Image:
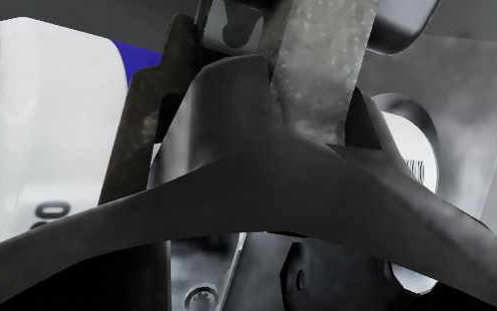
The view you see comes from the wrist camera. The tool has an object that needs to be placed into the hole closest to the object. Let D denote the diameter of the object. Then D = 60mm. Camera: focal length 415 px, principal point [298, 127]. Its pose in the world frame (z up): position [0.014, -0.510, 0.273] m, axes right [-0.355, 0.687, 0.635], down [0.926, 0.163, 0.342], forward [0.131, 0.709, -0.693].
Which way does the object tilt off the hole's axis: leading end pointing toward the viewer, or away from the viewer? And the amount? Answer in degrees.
toward, 1.2°

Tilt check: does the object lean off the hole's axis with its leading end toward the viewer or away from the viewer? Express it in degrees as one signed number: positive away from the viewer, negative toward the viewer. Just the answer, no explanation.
-1.2

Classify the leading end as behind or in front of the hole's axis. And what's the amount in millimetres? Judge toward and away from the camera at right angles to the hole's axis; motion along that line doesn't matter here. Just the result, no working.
in front, 8.6 mm

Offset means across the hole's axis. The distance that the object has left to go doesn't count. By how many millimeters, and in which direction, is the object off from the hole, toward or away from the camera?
8.6 mm toward the camera

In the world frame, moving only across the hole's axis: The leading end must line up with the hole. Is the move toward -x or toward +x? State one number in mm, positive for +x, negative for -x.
-8.9

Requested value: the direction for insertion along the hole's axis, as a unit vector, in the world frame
[-0.06, 1.00, 0.00]

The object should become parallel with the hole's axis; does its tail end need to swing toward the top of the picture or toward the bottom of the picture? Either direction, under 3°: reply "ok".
ok

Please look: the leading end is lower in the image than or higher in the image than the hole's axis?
lower

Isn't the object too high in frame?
No

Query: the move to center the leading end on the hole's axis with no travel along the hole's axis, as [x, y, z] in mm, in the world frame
[-8.9, -0.5, -12.1]
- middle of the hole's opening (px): [384, 150]
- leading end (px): [385, 174]
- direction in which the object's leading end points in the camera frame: [0.72, 0.13, 0.68]

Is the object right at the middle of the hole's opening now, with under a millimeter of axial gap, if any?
no
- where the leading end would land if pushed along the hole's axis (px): [396, 174]
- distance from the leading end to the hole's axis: 15.0 mm
